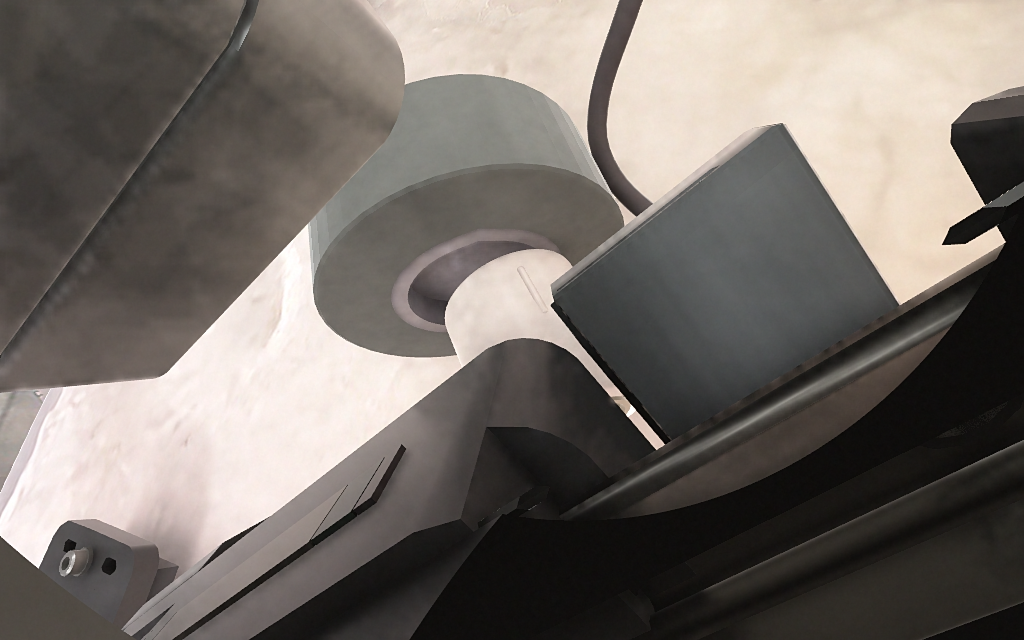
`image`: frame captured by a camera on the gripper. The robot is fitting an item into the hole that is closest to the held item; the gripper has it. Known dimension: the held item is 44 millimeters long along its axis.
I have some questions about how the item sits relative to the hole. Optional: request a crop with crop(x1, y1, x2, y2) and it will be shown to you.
crop(300, 110, 660, 470)
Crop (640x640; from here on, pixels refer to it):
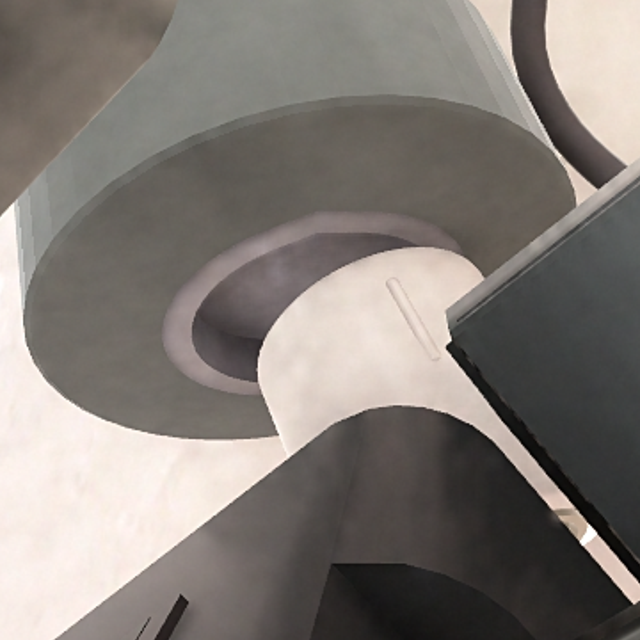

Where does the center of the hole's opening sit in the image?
(320, 317)

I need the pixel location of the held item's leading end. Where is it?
(373, 337)

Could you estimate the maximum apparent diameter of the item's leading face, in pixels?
247 px

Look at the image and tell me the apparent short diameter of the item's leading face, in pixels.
141 px

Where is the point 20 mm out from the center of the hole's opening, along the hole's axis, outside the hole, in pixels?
(351, 421)

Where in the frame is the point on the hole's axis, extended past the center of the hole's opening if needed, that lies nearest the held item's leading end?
(329, 345)

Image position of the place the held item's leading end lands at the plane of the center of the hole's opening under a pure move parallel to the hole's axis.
(364, 310)

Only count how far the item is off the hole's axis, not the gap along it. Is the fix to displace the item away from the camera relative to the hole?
No

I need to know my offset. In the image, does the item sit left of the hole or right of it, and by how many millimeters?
Right of it, 7.5 mm

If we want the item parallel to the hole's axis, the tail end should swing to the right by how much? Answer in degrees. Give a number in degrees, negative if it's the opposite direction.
-8

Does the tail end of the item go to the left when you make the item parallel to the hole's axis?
Yes
